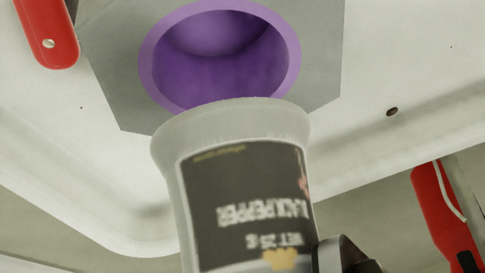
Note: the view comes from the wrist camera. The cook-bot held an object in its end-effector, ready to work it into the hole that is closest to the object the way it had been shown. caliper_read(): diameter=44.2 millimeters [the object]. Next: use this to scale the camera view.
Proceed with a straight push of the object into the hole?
Not yet. Tilt the object's tail end 3° left and 16° toward the camera, pivoting on its leading end. Shift the object 7 mm away from the camera. Then slide it straight in.

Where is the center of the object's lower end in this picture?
(230, 135)

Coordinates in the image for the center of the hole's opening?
(220, 67)

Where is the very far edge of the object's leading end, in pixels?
(232, 164)

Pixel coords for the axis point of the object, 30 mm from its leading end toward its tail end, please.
(249, 242)

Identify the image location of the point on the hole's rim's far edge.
(226, 114)

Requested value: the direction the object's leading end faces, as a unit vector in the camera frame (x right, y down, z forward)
[-0.17, -0.90, 0.40]

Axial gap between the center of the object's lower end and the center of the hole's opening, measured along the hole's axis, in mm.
36 mm

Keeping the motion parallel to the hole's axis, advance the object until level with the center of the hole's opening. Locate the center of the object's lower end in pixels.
(220, 51)
